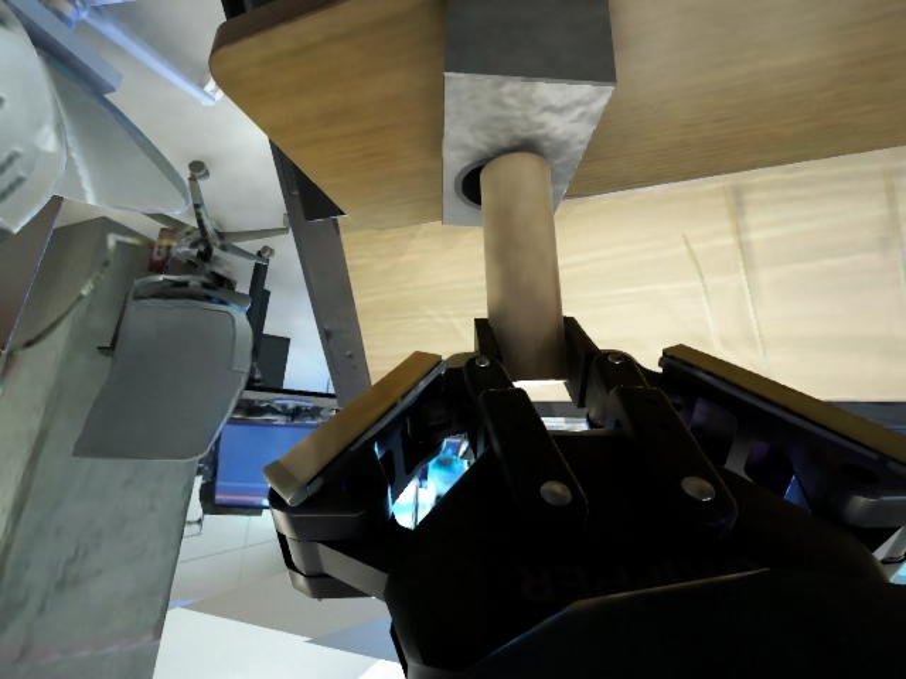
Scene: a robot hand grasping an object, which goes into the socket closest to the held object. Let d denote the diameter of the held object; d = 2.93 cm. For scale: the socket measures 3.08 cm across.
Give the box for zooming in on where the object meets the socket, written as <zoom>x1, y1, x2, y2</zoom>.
<zoom>310, 60, 690, 440</zoom>
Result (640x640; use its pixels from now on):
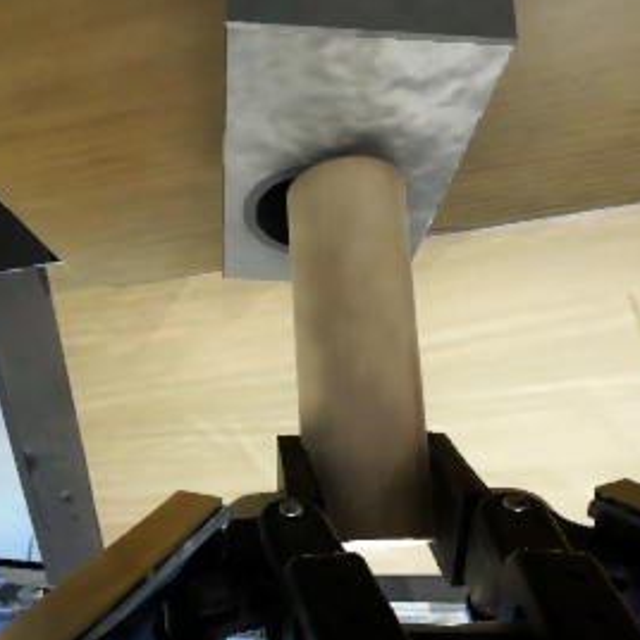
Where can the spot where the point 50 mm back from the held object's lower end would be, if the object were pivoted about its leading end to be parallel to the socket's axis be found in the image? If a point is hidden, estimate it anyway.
(346, 370)
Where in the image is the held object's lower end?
(344, 191)
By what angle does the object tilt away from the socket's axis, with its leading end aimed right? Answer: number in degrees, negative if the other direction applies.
-3.5
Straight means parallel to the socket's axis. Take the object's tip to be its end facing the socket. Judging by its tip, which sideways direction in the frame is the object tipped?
Left
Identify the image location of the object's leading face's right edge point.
(403, 184)
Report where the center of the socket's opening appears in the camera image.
(311, 214)
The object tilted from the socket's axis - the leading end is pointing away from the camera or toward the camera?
Toward
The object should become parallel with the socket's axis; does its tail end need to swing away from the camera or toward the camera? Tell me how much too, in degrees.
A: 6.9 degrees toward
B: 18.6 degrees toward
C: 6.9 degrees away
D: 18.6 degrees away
A
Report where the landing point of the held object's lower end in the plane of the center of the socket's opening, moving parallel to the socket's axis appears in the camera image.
(344, 181)
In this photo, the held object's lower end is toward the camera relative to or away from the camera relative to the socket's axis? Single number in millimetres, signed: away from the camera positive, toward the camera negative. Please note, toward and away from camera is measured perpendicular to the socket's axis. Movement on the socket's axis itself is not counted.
-12
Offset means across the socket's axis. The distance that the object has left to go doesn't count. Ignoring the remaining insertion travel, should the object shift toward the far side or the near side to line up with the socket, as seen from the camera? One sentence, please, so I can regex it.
It should shift toward the far side.
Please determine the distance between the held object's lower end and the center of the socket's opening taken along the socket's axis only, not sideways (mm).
3 mm
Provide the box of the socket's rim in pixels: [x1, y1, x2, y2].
[255, 174, 368, 248]
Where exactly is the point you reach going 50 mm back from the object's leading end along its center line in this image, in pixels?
(358, 379)
